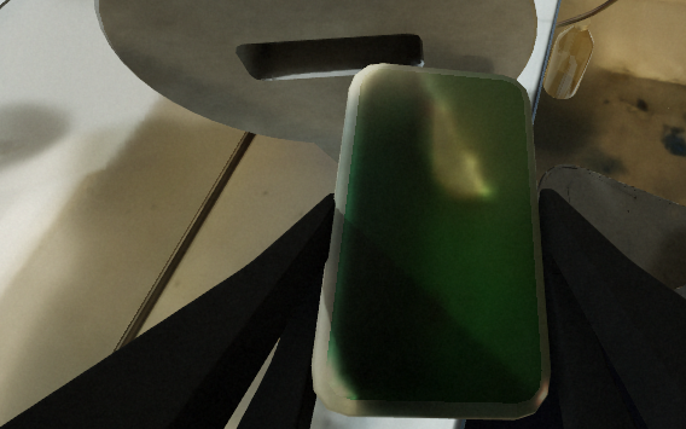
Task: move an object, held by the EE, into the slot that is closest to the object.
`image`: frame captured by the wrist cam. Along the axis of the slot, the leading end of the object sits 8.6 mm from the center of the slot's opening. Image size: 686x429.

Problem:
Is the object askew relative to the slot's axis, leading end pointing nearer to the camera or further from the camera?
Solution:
nearer
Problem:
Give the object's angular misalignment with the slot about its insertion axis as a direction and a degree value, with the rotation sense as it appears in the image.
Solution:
clockwise 10 deg
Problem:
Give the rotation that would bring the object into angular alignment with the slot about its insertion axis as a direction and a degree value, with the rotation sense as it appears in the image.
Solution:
anticlockwise 10 deg
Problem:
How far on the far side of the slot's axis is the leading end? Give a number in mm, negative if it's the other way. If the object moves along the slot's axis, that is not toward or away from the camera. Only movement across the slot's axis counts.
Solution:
-2.9
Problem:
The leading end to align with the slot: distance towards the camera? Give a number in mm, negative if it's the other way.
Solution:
-2.9
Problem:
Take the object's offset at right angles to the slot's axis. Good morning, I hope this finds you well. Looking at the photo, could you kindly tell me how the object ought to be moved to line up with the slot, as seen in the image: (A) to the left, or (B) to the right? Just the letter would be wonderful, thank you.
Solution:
A
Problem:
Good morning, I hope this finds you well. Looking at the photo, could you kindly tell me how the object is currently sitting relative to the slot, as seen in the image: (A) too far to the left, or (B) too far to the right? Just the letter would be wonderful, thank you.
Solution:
B
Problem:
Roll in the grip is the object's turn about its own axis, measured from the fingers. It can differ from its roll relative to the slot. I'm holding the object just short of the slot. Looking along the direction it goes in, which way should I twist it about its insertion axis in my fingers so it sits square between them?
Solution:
Counterclockwise
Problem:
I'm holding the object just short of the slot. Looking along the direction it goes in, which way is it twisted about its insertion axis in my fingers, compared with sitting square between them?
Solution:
Clockwise
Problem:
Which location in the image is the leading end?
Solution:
[440, 77]
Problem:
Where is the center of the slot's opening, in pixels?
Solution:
[333, 58]
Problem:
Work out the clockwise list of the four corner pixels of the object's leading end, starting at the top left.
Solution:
[366, 58], [519, 73], [505, 94], [365, 81]
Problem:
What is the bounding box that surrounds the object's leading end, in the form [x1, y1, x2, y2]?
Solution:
[365, 58, 519, 94]
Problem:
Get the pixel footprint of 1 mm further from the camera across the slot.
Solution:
2.0
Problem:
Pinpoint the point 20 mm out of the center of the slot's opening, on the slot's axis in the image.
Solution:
[328, 120]
